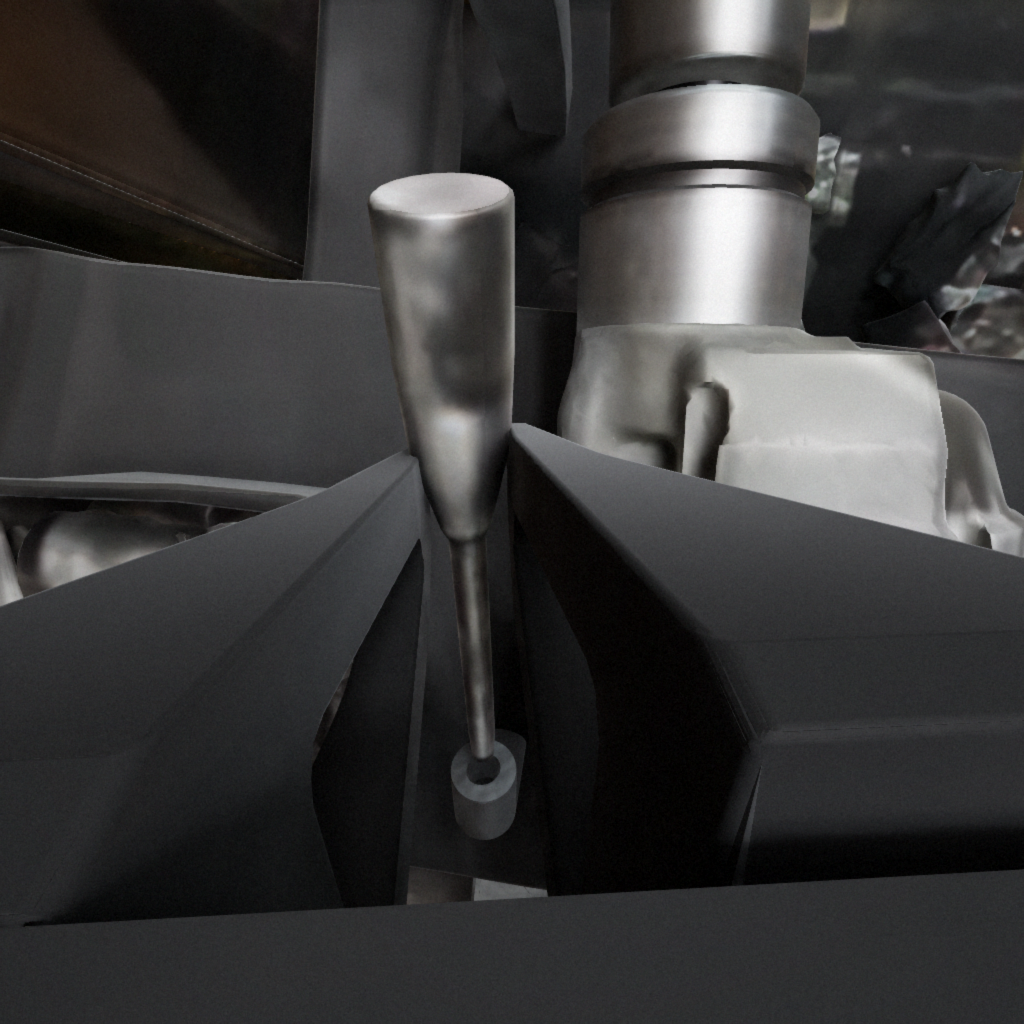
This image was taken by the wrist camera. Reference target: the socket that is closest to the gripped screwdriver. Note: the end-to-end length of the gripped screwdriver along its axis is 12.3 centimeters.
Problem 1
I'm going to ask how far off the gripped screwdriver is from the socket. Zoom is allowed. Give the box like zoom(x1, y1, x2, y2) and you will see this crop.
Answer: zoom(450, 700, 570, 820)
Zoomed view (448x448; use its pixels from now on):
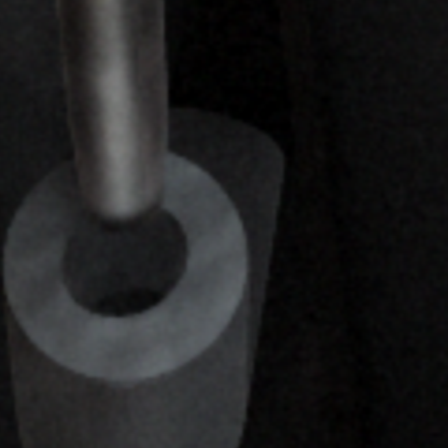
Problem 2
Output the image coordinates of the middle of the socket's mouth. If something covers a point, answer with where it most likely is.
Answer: (125, 258)
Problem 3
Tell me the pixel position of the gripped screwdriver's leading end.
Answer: (125, 200)
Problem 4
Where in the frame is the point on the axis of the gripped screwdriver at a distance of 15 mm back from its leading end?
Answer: (117, 82)
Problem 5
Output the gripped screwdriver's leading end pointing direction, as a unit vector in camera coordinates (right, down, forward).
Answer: [0.00, 0.71, 0.70]
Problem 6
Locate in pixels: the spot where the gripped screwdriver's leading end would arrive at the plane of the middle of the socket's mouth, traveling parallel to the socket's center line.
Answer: (125, 211)
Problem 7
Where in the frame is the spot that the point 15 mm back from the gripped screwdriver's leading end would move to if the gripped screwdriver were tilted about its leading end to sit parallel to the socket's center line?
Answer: (119, 71)
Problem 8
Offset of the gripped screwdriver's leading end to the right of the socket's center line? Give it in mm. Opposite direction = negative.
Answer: 0
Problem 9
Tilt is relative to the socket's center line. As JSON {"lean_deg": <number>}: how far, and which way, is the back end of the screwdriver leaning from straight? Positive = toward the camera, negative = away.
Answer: {"lean_deg": 3}
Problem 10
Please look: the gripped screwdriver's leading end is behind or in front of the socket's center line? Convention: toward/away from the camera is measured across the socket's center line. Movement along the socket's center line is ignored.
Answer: behind
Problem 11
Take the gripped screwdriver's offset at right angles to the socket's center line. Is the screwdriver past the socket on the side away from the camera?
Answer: Yes
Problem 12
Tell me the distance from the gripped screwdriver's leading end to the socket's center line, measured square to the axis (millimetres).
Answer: 3 mm
